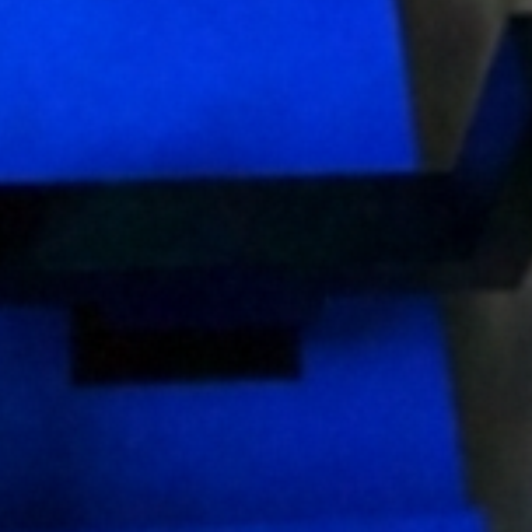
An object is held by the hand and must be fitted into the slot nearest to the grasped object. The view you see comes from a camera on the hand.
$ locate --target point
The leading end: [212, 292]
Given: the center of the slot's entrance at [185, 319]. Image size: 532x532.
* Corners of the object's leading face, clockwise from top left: [112, 256], [310, 251], [317, 329], [110, 336]
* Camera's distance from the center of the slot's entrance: 14.0 cm
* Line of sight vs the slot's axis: 14.3°

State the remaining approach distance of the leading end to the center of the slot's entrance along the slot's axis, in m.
Hard to tell from nearly end-on: roughly 0.003 to 0.018 m. A side view would settle it.
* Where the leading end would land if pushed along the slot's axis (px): [189, 315]

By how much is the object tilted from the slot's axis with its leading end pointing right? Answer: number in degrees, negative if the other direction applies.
10.7

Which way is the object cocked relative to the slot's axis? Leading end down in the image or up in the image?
Down

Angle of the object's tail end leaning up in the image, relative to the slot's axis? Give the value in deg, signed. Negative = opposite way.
9.3

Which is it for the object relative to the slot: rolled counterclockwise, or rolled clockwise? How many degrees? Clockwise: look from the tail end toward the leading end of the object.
2.0° clockwise

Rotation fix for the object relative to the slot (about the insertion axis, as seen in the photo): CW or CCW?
CCW

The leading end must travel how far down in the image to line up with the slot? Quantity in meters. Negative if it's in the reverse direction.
0.000
